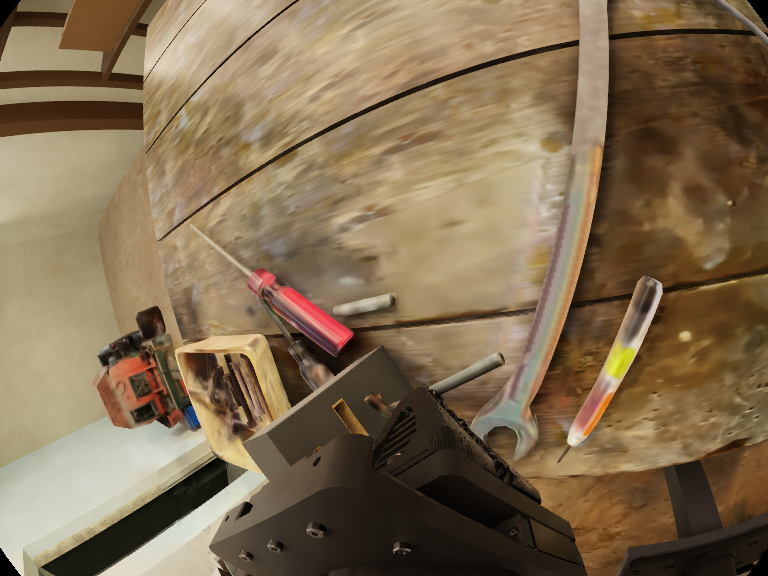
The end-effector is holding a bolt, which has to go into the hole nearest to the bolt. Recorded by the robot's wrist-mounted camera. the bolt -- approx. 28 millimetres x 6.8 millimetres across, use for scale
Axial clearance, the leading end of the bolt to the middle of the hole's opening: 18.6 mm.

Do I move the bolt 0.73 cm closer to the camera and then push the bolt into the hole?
No. Swing the bolt's rear end 7° farther from the camera, pivoting on its leading end. Twist it 15° clockwise, as seen from its rear end. Then make that move, and slide it straight in.

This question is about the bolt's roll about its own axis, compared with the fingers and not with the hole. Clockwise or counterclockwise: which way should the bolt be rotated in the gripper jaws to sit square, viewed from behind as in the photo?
Counterclockwise

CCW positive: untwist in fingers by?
+4°
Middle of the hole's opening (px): (353, 424)
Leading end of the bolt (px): (382, 413)
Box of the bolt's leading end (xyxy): [362, 394, 401, 431]
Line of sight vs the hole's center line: 42°
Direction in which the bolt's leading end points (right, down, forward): [-0.59, 0.52, 0.61]
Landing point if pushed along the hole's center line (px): (361, 421)
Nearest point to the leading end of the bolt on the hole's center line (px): (374, 416)
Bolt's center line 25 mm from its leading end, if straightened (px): (416, 399)
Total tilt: 7°
